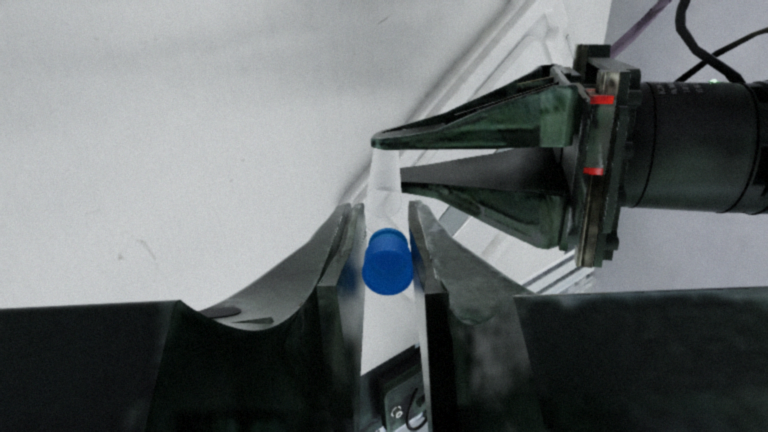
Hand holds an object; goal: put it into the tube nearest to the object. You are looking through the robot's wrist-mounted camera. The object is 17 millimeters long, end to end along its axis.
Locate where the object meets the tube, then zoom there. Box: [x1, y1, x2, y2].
[320, 150, 460, 290]
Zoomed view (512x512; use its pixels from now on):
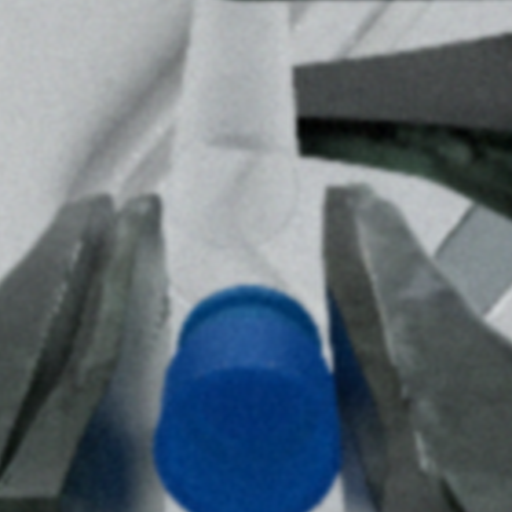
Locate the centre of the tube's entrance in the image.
(233, 189)
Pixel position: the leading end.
(249, 342)
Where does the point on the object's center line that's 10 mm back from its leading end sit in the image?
(248, 404)
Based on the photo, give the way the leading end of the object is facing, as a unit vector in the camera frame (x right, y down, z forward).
[0.01, -0.39, 0.92]
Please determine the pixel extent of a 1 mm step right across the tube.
11.1
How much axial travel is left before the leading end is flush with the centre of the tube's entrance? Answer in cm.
2.87 cm
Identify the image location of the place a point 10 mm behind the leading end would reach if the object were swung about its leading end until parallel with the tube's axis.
(248, 401)
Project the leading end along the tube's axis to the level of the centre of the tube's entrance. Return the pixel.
(251, 210)
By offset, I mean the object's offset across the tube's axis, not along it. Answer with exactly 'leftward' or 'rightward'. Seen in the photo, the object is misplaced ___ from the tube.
rightward
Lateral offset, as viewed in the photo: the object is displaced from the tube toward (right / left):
Right
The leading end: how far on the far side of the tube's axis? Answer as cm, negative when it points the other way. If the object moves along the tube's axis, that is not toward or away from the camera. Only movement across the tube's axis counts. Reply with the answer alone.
0.20
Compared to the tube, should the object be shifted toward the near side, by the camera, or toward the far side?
Toward the near side, 2.0 mm.
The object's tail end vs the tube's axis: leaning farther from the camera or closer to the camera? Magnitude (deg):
2° farther
